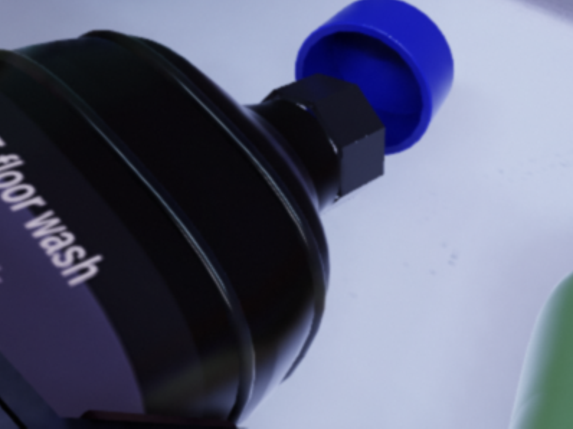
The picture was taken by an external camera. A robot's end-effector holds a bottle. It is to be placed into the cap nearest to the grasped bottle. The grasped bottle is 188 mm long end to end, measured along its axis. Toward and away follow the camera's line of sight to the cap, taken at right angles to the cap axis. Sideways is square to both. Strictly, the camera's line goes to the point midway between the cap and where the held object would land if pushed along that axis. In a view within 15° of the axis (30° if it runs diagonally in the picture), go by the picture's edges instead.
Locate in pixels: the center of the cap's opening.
(360,91)
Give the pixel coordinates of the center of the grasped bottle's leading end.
(336,135)
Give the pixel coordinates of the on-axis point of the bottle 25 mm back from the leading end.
(251,173)
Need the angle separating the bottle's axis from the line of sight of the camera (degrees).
45
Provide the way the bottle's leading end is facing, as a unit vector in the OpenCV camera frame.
[0.59, -0.26, 0.77]
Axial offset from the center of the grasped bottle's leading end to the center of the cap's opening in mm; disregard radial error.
9.5 mm
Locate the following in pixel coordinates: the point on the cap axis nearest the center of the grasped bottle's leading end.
(340,113)
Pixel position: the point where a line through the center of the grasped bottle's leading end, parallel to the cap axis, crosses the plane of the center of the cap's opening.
(356,112)
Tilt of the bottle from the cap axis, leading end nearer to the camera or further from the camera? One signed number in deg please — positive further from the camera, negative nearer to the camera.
0
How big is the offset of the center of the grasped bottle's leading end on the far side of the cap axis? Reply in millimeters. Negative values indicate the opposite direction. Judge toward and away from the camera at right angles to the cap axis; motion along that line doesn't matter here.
5.3
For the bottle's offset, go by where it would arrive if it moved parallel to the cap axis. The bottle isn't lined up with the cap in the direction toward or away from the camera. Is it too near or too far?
Too far
